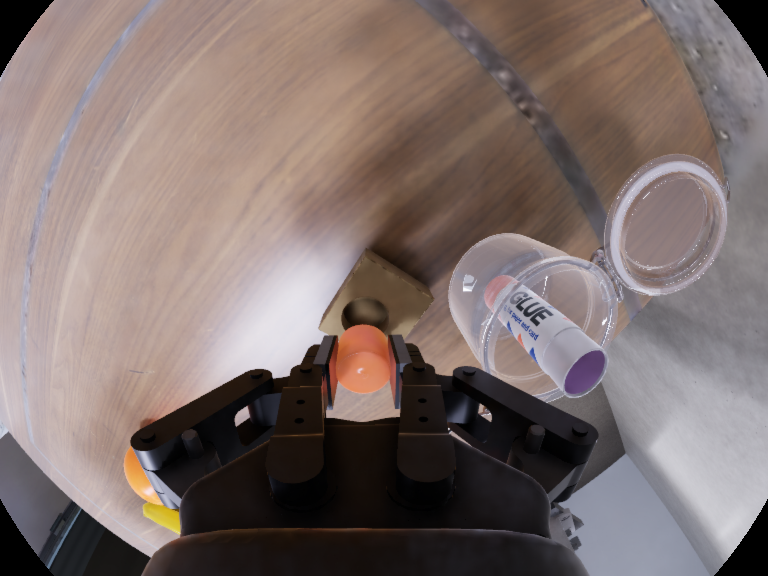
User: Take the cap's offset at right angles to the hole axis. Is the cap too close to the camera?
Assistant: No.
